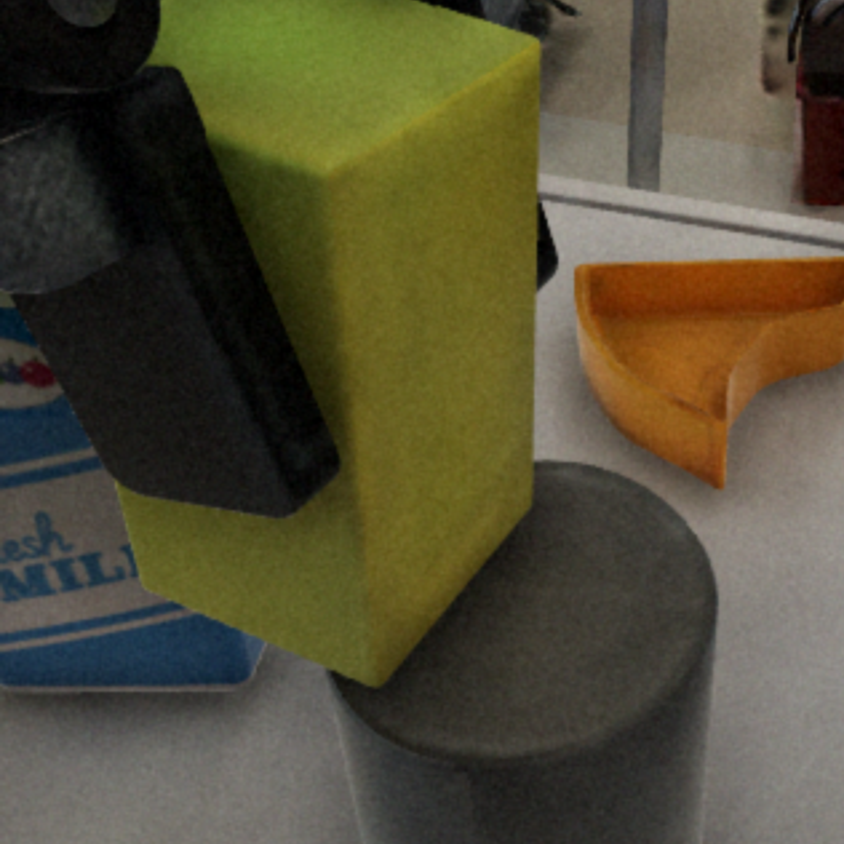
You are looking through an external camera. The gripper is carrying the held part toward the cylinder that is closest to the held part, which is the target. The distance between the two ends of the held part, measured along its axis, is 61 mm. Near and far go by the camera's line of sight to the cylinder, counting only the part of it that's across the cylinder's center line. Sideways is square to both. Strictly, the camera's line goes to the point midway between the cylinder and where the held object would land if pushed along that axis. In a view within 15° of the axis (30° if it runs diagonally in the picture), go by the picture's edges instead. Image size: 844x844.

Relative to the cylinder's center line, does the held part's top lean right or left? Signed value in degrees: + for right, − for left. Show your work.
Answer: Leading end at [350, 545]
50 mm back along its center line: [308, 159]
If it were straight, that would be at [272, 154]
The difference has a component of 35.8 px right
At about 12.34 px/mm, that's 35.8 / 12.34 = 2.9 mm
Its top leans asin(2.9 / 50) = 3° that way, so its leading end points left
Final answer: +3
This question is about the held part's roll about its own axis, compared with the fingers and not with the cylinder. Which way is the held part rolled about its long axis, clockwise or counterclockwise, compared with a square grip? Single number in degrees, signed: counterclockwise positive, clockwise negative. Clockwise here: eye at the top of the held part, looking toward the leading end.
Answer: +1
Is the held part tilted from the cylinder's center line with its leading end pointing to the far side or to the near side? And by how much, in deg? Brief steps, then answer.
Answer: If it were straight, the held part would be seen about 45° from end-on
It's seen about 43° from end-on
Its top leans 45 - 43 = 2° to the near side, so its leading end points to the far side
Final answer: Far side, 2 degrees
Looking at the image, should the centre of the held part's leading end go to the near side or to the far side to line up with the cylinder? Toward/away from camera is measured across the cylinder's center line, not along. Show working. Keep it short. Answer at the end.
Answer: Leading end at [350, 545], cylinder at [521, 594]
Gap along the axis ≈ 2.8 mm
Pushed straight on, it lands at [353, 562]
Its miss has a component of 64.9 px to the far side
Scale that way ≈ 6.6 px/mm
Offset = 64.9 / 6.6 = 9.8 mm
Final answer: Near side
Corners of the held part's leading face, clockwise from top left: [138, 590], [326, 424], [535, 505], [379, 694]
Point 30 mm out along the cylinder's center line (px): [504, 391]
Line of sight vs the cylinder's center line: 41 degrees
